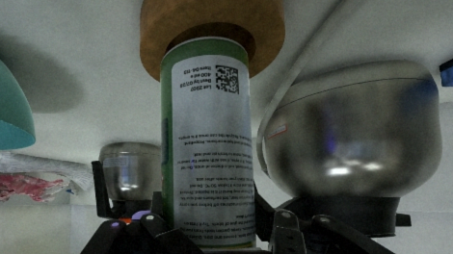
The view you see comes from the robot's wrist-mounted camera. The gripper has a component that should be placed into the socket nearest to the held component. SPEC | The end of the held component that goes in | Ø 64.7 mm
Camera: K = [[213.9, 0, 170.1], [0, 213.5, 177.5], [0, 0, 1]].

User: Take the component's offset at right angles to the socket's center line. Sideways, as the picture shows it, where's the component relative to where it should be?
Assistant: Too far left
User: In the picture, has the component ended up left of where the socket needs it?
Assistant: Yes
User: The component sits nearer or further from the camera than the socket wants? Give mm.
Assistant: Further, 3.2 mm.
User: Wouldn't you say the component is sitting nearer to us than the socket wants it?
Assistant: No
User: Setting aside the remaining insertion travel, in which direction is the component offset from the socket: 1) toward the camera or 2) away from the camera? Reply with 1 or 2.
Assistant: 2
